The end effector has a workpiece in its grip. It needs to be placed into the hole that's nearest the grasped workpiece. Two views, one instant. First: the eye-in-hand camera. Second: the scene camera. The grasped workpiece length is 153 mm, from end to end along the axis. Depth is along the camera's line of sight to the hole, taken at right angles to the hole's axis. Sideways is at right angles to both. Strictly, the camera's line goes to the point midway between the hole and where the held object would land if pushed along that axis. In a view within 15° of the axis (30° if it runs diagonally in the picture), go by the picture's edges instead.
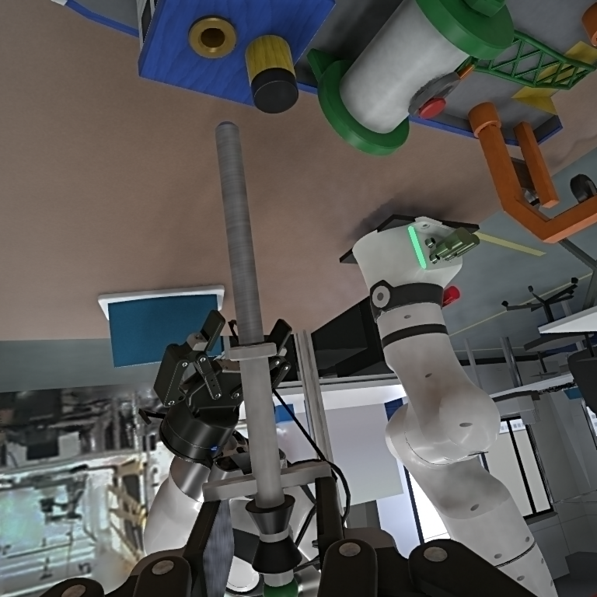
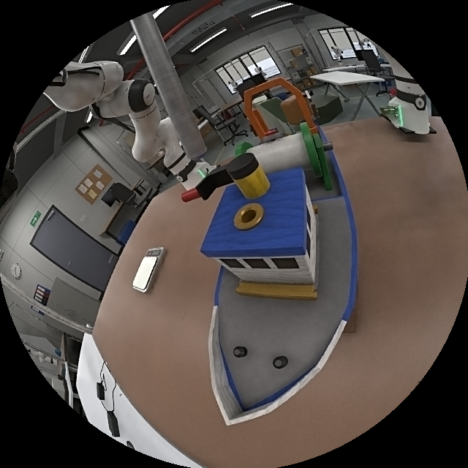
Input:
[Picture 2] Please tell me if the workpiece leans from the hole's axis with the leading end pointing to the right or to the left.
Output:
Left
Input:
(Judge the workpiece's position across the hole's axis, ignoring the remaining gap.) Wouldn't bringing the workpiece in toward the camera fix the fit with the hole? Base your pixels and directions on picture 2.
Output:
Yes
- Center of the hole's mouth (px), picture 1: (213, 40)
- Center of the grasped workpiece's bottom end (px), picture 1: (226, 124)
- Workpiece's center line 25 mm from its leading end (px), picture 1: (235, 199)
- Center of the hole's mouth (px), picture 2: (247, 214)
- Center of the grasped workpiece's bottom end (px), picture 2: (198, 157)
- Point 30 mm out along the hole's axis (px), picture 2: (213, 169)
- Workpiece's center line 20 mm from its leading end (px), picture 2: (179, 111)
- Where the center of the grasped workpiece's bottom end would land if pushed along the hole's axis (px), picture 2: (244, 215)
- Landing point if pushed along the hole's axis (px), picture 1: (213, 36)
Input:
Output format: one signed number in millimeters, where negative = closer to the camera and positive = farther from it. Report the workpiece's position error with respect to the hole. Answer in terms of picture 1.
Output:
-1.5
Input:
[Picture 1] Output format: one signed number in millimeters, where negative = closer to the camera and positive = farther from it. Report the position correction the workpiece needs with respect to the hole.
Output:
1.5
